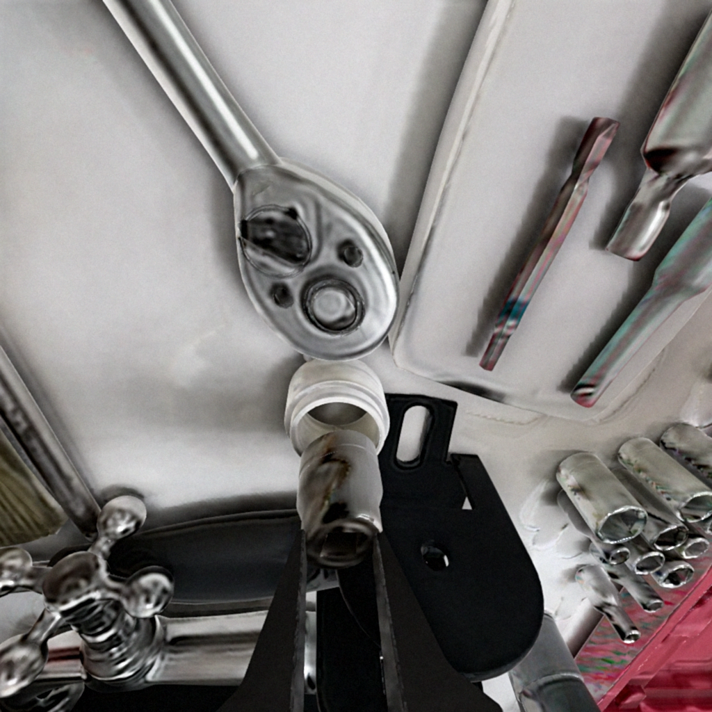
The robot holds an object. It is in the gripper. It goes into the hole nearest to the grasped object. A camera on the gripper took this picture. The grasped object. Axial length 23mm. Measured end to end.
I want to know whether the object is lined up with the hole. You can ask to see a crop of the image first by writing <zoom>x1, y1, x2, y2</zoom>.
<zoom>240, 320, 460, 540</zoom>
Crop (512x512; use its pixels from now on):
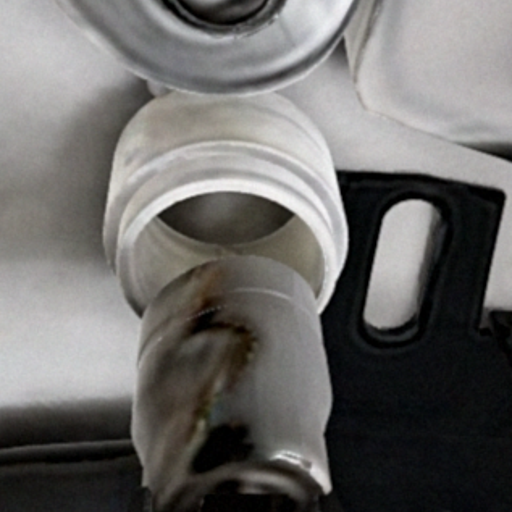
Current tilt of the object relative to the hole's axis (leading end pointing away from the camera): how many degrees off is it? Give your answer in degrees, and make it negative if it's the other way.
-4.0
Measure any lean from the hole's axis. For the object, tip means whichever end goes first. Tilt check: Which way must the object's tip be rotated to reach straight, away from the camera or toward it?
The tip must be rotated 4.0° away from the camera.
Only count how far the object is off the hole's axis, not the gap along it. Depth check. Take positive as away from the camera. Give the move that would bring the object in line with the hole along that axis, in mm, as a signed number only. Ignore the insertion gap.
-4.6
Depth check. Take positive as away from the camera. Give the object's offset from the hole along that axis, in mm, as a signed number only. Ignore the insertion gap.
+4.6
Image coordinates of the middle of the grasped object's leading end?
(226,322)
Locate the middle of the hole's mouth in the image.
(227,272)
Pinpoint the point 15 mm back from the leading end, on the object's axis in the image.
(231,438)
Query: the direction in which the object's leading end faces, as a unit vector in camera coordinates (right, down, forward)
[-0.08, -0.49, 0.87]
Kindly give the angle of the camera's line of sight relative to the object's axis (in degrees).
44.5
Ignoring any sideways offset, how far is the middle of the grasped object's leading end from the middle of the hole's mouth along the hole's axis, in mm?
2.7 mm
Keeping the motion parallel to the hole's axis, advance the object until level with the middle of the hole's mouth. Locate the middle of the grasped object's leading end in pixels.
(225,306)
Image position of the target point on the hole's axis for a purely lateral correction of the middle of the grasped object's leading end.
(228,288)
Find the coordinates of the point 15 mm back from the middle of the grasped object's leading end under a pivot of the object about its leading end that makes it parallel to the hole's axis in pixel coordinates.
(232,430)
